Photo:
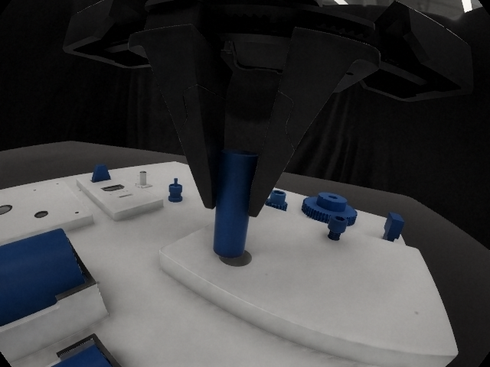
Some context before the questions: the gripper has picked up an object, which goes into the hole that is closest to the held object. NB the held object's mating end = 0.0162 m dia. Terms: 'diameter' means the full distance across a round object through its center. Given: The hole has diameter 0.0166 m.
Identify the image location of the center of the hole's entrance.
(235, 256)
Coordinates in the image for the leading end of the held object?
(228, 249)
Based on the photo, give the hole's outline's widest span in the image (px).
33
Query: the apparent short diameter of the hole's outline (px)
19
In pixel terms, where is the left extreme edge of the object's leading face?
(213, 247)
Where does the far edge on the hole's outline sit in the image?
(236, 247)
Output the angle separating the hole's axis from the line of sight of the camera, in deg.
55
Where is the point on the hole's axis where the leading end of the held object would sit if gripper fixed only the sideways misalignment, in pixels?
(235, 253)
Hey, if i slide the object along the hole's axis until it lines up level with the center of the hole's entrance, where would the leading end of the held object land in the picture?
(228, 252)
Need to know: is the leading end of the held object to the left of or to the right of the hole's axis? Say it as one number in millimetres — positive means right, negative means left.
-3.7
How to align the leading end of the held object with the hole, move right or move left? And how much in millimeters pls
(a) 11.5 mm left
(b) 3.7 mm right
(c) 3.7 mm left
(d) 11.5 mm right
b
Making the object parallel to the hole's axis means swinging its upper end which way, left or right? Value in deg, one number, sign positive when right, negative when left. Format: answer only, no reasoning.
1
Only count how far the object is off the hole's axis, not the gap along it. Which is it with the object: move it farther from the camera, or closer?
Move it closer to the camera, 2.7 mm.
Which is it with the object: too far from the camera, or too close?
Too far from the camera, 2.7 mm.
